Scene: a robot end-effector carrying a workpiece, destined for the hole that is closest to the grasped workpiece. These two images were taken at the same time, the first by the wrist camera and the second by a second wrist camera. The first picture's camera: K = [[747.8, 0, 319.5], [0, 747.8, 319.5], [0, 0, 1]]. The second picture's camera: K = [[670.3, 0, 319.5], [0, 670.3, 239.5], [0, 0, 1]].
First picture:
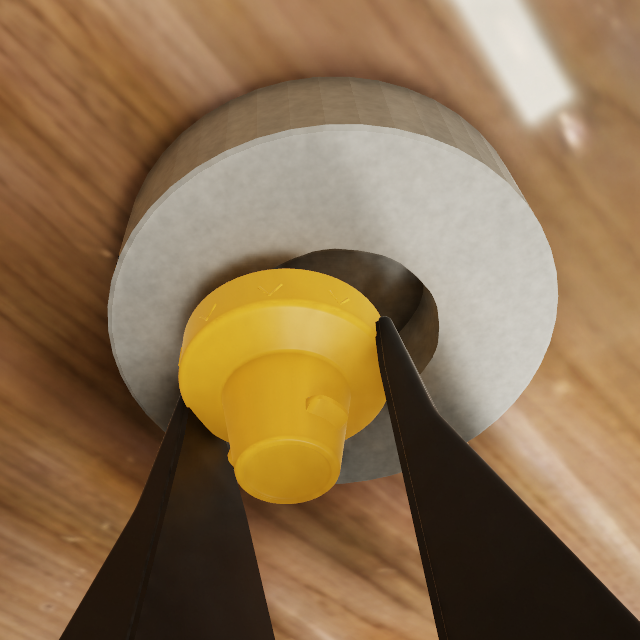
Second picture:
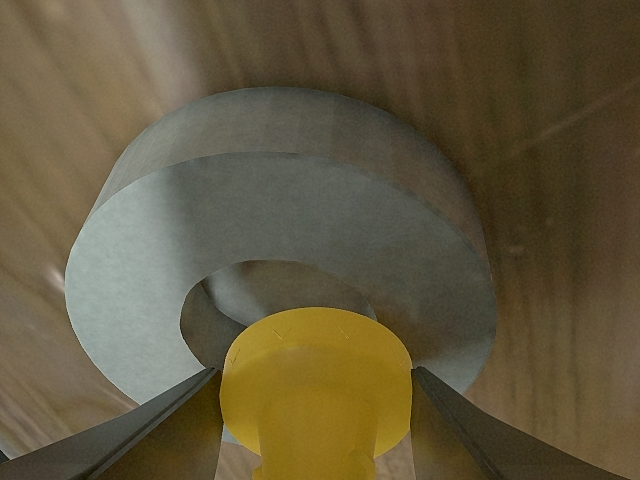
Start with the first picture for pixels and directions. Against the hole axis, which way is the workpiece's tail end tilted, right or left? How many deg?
1° left
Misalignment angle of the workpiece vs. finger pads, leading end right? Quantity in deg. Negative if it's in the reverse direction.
0
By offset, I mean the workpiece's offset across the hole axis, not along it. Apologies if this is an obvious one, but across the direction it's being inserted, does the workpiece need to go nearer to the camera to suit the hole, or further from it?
further
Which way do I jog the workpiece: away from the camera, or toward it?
away
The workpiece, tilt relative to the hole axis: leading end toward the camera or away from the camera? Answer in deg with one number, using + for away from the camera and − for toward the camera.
-3
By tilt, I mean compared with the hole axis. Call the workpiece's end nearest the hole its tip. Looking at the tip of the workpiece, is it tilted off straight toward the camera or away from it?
Toward
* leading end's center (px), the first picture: (285, 350)
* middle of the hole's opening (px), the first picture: (335, 338)
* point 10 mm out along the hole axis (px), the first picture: (339, 369)
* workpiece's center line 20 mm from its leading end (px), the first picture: (286, 425)
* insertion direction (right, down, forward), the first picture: [-0.06, -0.60, 0.80]
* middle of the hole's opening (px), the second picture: (279, 333)
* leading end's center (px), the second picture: (318, 374)
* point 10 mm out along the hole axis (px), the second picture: (274, 370)
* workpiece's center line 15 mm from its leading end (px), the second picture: (316, 433)
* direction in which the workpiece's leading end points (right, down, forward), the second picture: [0.02, -0.61, 0.79]
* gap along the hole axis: 5.9 mm
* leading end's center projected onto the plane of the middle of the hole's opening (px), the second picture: (319, 353)
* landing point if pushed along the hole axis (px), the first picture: (285, 332)
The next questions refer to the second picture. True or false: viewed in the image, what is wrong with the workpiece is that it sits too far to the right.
True
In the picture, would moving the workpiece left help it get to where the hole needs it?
Yes
